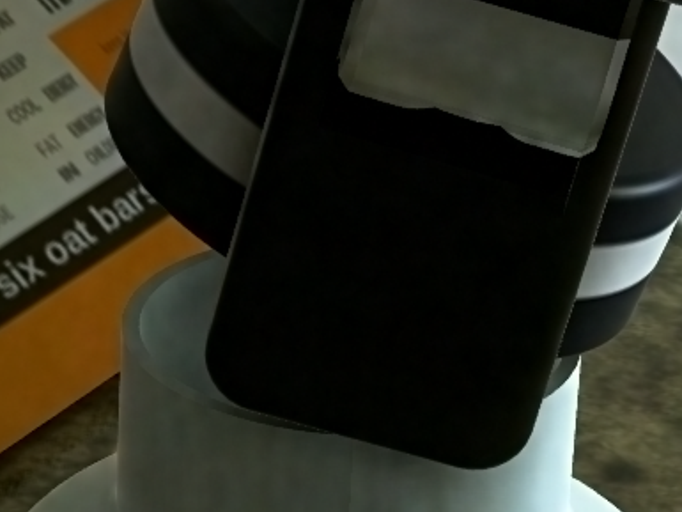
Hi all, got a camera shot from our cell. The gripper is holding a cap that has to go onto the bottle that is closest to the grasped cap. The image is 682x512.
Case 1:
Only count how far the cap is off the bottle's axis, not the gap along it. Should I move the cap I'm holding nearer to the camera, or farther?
I should move it nearer.

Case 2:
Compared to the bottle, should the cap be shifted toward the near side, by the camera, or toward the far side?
Toward the near side, 7 mm.

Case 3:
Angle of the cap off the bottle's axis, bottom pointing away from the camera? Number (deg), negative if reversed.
2

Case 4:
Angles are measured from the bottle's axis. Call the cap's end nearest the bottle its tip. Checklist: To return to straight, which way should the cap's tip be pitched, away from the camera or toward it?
The tip should be pitched 2° toward the camera.

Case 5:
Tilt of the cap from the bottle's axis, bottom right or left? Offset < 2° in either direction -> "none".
left

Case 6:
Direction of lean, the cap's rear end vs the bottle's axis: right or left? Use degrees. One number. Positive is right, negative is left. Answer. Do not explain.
19
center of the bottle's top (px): (352, 330)
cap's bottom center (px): (371, 199)
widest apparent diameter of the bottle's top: 458 px
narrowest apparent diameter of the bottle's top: 199 px
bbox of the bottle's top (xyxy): [123, 235, 579, 435]
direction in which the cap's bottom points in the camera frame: [-0.42, 0.81, 0.41]
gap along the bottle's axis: 7 mm
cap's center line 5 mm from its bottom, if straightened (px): (375, 134)
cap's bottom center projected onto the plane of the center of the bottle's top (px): (366, 285)
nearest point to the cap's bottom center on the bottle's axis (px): (357, 243)
